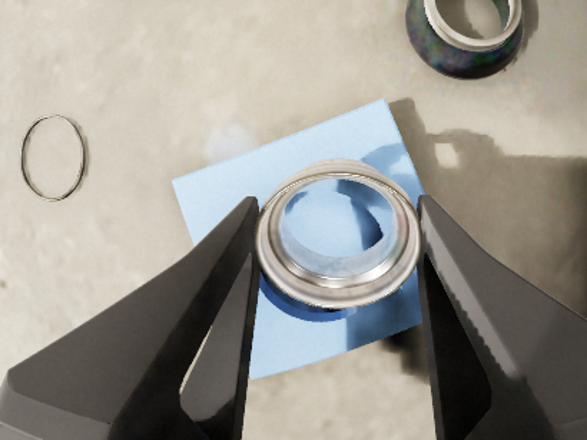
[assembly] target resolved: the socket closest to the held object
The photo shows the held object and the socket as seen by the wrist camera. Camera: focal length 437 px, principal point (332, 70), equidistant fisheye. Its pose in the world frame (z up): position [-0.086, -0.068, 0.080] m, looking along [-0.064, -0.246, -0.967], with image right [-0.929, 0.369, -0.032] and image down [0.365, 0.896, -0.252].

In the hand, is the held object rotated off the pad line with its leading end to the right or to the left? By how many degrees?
0°
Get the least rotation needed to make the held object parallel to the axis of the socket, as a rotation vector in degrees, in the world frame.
[25, -9, 0]
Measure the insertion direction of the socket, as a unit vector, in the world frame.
[0.00, 0.00, -1.00]
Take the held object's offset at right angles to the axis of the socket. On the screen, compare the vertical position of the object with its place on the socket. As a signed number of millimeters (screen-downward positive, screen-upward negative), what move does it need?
+16.4 mm
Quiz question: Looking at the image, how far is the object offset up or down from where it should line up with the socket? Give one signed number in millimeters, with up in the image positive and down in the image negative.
+16.4 mm
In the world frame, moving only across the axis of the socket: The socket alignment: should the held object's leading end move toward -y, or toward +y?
+y
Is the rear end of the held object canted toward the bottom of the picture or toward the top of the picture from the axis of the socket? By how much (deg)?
26° down
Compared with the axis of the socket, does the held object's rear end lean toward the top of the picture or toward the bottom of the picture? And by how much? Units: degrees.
26° down
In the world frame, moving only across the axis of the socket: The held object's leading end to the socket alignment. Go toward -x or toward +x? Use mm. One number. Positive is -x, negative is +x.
-12.3
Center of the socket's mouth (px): (318, 257)
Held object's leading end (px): (338, 212)
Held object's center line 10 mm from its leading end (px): (338, 231)
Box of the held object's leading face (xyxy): [278, 157, 399, 260]
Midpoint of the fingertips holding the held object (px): (338, 214)
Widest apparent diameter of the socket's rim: 138 px
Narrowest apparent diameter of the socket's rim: 131 px
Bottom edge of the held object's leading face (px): (338, 260)
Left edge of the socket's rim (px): (250, 255)
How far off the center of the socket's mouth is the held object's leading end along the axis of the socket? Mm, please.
Unclear when looking along the axis: probably 8 to 24 mm. A look from the side would settle it.
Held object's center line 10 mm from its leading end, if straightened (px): (338, 215)
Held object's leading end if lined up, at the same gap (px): (314, 269)
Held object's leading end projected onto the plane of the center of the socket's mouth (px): (339, 208)
